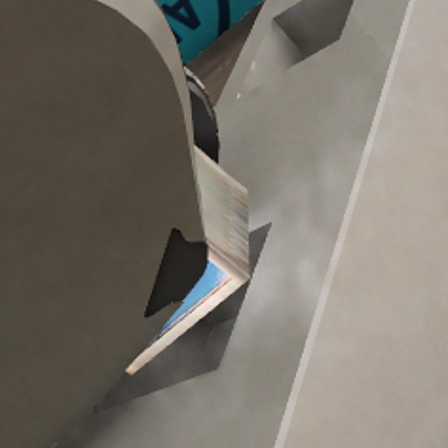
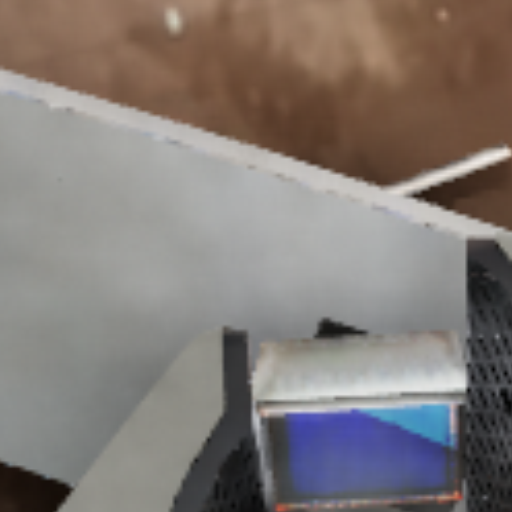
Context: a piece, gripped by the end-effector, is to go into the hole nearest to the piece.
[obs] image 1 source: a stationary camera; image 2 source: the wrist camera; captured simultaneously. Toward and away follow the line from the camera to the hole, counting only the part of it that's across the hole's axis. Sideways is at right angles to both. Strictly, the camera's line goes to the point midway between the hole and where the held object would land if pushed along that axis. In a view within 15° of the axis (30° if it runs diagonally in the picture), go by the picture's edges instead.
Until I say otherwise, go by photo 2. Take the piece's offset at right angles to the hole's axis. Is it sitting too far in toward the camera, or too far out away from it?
Too far in toward the camera
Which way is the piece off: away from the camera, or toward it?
toward
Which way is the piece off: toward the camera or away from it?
Toward the camera, 3.4 mm.
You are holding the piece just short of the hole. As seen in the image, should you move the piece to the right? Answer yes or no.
Yes
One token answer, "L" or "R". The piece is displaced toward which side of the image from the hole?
L
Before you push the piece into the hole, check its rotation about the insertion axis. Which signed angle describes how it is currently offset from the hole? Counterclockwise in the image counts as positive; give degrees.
+22.2°
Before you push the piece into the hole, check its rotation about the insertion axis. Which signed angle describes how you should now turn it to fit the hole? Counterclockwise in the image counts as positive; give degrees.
-22.2°
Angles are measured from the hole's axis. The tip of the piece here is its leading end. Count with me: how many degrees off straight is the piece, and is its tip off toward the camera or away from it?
3.4 degrees, toward the camera.
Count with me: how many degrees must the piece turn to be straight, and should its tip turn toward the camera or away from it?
3.4 degrees, away from the camera.
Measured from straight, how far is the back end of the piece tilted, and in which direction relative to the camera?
3.4°, away from the camera
